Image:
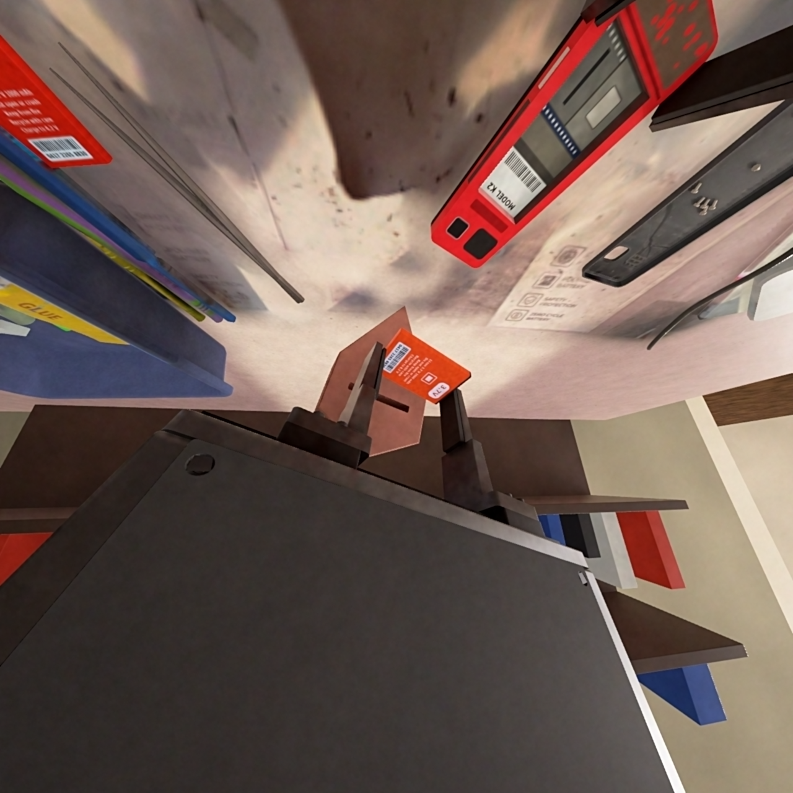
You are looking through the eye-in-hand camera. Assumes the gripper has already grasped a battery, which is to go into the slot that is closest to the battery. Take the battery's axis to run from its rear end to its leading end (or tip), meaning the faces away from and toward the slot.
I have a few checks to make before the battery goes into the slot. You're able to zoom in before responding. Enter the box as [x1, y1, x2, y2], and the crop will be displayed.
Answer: [310, 270, 480, 440]
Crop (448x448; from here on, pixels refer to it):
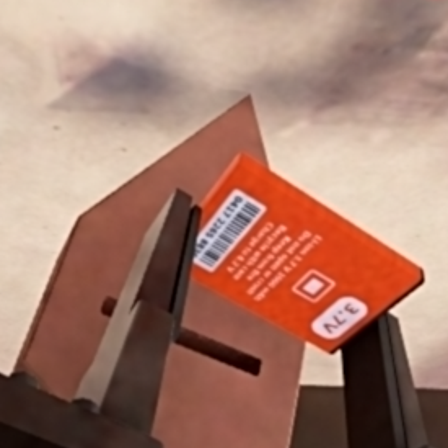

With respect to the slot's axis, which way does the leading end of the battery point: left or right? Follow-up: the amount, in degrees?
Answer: 7° left

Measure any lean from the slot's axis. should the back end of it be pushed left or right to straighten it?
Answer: left

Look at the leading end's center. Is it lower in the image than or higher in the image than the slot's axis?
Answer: lower

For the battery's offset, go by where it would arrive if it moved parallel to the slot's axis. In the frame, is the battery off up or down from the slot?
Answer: down

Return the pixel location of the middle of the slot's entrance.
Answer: (185, 337)

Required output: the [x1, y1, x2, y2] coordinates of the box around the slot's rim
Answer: [99, 294, 262, 377]

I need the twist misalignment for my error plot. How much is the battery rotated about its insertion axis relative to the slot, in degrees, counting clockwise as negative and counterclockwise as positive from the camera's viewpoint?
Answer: -4°

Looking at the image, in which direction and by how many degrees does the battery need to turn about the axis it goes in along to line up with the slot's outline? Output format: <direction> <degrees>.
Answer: counterclockwise 4

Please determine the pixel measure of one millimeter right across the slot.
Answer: 3.1

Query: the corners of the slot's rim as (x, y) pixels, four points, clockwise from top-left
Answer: (105, 294), (262, 359), (258, 377), (99, 313)

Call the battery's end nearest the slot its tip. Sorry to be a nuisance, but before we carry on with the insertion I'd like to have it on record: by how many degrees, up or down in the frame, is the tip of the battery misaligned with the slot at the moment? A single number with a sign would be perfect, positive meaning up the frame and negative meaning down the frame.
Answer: -15°

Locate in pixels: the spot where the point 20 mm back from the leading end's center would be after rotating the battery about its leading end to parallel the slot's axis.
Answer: (294, 274)

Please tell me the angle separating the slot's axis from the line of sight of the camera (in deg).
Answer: 29

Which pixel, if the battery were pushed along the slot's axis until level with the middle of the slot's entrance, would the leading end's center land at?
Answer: (199, 345)

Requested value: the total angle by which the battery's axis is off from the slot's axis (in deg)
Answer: 16
